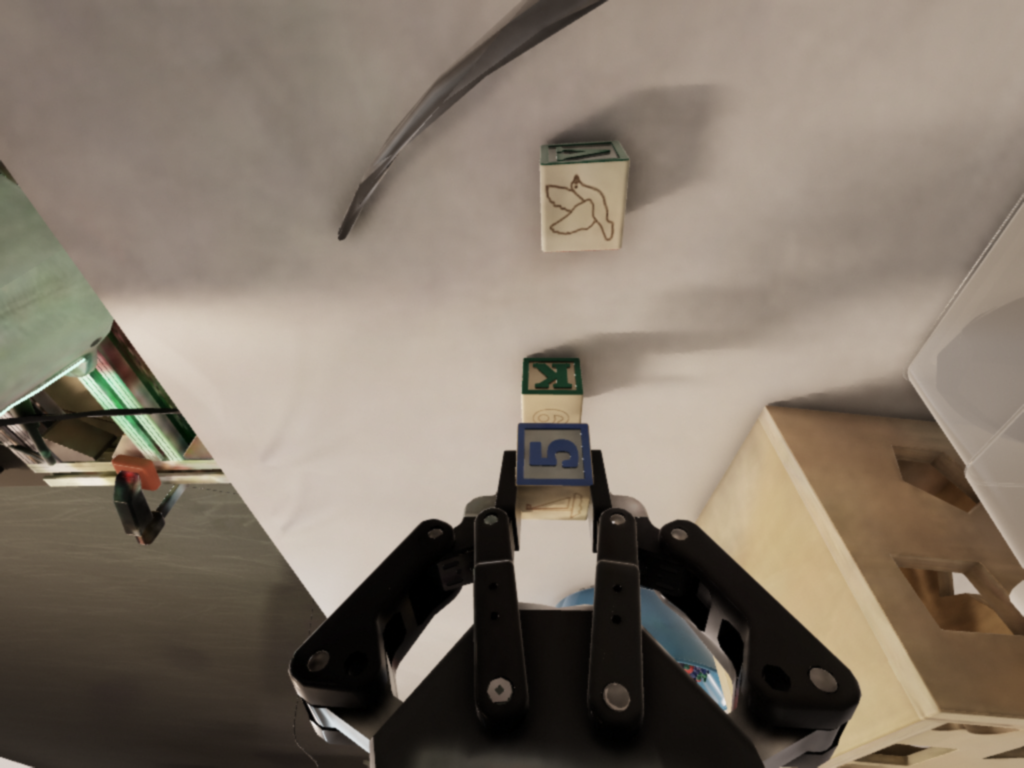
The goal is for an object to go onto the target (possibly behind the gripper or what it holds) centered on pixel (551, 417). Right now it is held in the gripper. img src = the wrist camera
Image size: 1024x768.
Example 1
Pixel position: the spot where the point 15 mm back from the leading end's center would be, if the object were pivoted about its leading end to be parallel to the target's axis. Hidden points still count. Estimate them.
[552, 469]
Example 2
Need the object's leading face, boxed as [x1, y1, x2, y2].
[517, 422, 588, 460]
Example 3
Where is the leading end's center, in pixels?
[552, 442]
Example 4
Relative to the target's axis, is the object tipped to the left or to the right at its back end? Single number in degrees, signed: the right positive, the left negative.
0.0
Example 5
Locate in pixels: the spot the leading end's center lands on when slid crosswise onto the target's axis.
[552, 453]
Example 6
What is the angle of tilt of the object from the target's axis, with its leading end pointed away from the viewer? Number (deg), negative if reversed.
-10.3
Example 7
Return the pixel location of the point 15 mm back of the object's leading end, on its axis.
[552, 472]
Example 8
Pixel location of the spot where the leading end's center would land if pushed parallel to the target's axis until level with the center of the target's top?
[551, 407]
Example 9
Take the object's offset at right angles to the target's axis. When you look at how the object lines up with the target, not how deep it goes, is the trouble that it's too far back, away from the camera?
No
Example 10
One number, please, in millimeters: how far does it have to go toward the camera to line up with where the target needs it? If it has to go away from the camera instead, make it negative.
-7.1 mm
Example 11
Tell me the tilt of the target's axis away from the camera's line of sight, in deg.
43.8°
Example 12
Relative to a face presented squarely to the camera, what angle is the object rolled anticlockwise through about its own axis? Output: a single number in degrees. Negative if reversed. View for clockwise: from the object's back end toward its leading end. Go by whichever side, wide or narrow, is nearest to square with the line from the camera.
-2.1
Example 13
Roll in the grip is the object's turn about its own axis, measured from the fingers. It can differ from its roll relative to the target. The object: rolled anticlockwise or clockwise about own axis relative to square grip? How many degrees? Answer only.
Clockwise, 2.4°
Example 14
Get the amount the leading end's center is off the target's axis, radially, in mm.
7.1 mm
